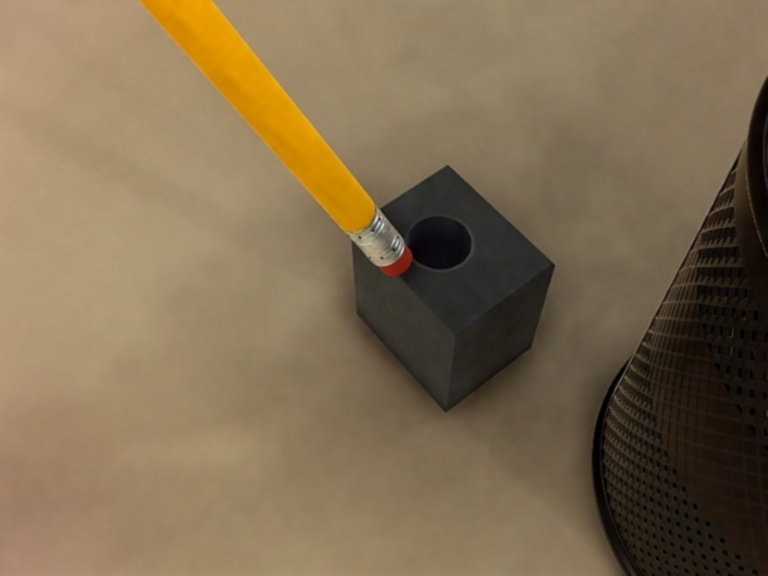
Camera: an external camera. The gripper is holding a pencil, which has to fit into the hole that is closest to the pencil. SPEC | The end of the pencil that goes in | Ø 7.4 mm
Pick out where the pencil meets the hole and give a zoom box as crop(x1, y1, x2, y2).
crop(240, 150, 500, 410)
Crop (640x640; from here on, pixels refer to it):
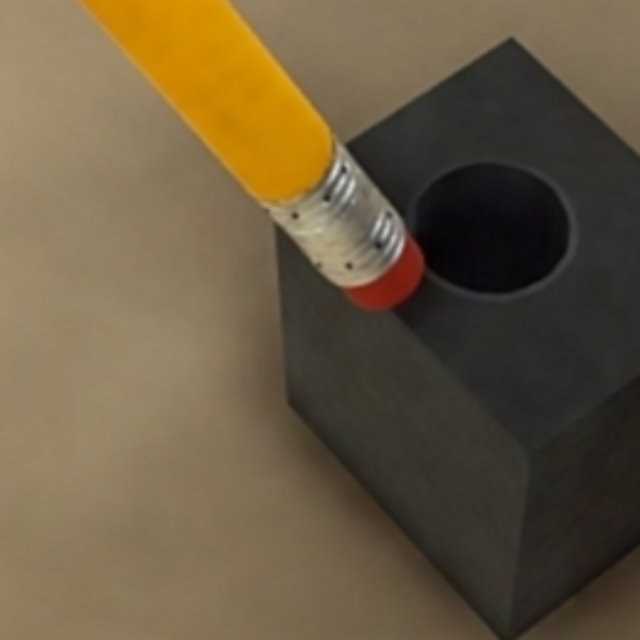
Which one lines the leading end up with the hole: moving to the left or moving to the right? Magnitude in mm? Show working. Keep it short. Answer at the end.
Leading end at (387, 276), hole at (491, 227)
Gap along the axis ≈ 3.1 mm
Pushed straight in, it lands at (387, 297)
Its miss has a component of 100.5 px to the left
Scale that way ≈ 12.48 px/mm
Offset = 100.5 / 12.48 = 8.1 mm
Answer: right, 8.1 mm
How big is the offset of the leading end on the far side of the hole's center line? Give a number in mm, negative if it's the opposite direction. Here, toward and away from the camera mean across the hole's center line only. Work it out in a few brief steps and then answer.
Leading end at (387, 276), hole at (491, 227)
Gap along the axis ≈ 3.1 mm
Pushed straight in, it lands at (387, 297)
Its miss has a component of 74.6 px nearer to the camera
Scale that way ≈ 10.43 px/mm
Offset = 74.6 / 10.43 = 7.2 mm
Answer: -7.2
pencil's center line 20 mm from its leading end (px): (267, 134)
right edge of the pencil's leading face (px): (426, 267)
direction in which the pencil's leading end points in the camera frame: [0.44, 0.48, 0.76]
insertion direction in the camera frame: [0.01, 0.52, 0.86]
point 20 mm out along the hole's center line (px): (503, 73)
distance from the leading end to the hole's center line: 10.8 mm
